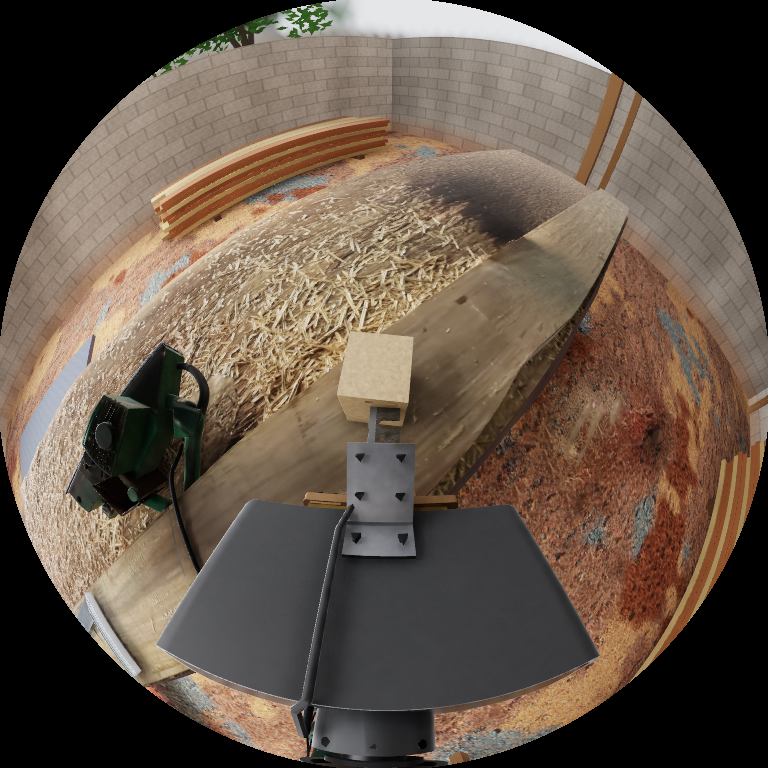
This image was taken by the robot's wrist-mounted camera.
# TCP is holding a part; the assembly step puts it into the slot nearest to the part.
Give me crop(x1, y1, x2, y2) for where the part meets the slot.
crop(320, 380, 420, 480)
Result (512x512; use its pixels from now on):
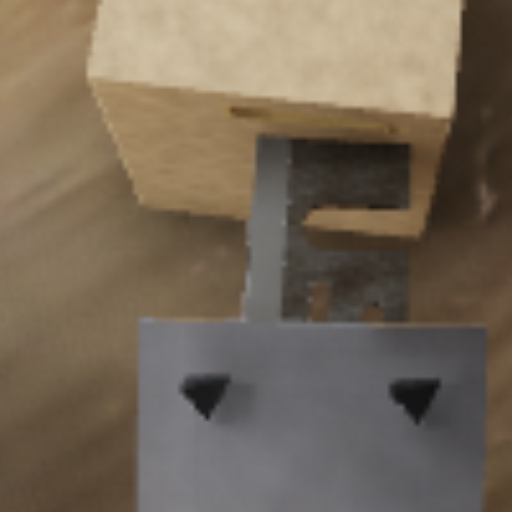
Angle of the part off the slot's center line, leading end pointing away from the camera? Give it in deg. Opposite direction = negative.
2.8
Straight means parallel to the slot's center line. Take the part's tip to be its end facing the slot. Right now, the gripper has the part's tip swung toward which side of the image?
Left
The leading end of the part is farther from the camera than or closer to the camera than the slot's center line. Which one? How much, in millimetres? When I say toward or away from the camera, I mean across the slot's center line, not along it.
Can't tell exactly from this view: somewhere between 2 mm closer and 8 mm farther. I'd look again from closer, or from another side.
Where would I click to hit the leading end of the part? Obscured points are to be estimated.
(333, 141)
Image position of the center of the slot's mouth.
(313, 120)
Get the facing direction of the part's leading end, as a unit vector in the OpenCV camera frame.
[0.05, -0.89, 0.46]
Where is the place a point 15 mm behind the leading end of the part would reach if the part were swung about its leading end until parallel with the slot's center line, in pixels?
(322, 232)
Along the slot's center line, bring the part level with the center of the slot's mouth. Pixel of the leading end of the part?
(335, 127)
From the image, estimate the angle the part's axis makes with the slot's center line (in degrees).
4.7
